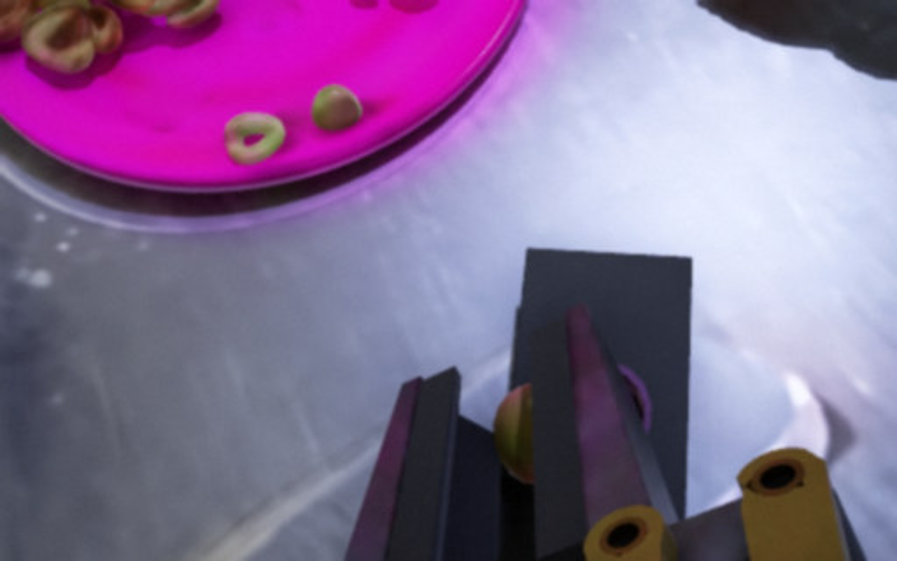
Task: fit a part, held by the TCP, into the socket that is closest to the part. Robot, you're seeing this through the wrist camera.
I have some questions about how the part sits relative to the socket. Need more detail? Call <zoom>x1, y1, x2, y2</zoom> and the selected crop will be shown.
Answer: <zoom>380, 201, 740, 561</zoom>
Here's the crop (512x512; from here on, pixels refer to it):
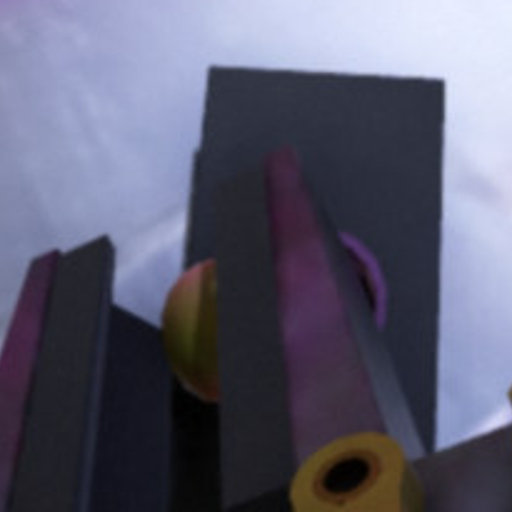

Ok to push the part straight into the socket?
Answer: Not yet. Swing the part's top 4.8° right and 2.0° away from the camera, pivoting on its leading end. Shift the part 12.7 mm right and 3.7 mm away from the camera. Then slide it straight in.

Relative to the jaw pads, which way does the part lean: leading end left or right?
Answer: Left
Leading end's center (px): x=224, y=332
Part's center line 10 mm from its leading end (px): x=215, y=314
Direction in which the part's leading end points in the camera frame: [0.21, 0.39, 0.90]
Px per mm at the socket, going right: 7.0
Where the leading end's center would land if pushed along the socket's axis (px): x=225, y=338
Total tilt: 5.2°
